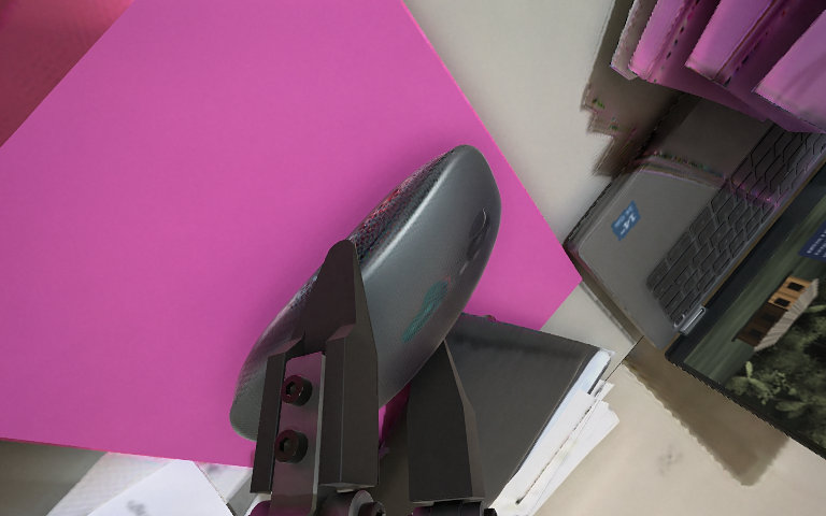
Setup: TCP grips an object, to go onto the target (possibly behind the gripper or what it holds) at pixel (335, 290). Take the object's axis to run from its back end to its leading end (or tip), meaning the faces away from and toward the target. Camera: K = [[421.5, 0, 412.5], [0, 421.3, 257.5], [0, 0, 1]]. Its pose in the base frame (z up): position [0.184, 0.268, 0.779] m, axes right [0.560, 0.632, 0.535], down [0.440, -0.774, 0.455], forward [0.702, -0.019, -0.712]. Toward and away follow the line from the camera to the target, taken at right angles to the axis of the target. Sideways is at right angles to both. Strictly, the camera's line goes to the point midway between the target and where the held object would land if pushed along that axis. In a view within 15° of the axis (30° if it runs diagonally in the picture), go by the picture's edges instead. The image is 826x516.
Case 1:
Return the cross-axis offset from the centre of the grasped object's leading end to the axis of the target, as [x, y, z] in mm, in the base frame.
[-4.4, -9.4, 0.0]

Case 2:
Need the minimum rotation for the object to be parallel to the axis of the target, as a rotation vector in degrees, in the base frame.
[3, -6, 0]

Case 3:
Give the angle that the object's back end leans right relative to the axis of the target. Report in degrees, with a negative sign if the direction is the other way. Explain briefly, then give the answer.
Leading end at (373, 287)
20 mm back along its center line: (410, 320)
If it were straight, that would be at (404, 320)
The difference has a component of 5.0 px right
At about 3.31 px/mm, that's 5.0 / 3.31 = 1.5 mm
Its back end leans asin(1.5 / 20) = 4° that way, so its leading end points left
Answer: 4

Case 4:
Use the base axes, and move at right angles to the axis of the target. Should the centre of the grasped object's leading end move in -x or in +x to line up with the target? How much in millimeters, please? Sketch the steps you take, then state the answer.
Move right ≈ -10.2 mm, along [0.24, 0.97, 0.00]
Move away from the camera ≈ -2.0 mm, along [0.97, -0.24, 0.00]
x: -10.2 × 0.24 + -2.0 × 0.97 = -4.4 mm
Answer: -x, 4.4 mm

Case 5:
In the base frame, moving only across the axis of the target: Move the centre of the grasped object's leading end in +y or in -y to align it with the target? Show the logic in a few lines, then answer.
Move right ≈ -10.2 mm, along [0.24, 0.97, 0.00]
Move away from the camera ≈ -2.0 mm, along [0.97, -0.24, 0.00]
y: -10.2 × 0.97 + -2.0 × -0.24 = -9.4 mm
Answer: -y

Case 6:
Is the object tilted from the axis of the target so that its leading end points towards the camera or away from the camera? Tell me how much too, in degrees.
Towards, 5°

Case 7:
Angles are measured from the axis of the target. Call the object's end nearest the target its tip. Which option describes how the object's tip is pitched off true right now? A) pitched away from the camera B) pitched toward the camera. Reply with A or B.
B
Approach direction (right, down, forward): [-0.54, -0.45, 0.71]
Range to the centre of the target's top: 14.7 cm
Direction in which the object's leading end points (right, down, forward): [-0.62, -0.46, 0.63]
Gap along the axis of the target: 8.8 mm
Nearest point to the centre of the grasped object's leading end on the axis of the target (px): (346, 304)
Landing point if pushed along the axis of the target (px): (361, 274)
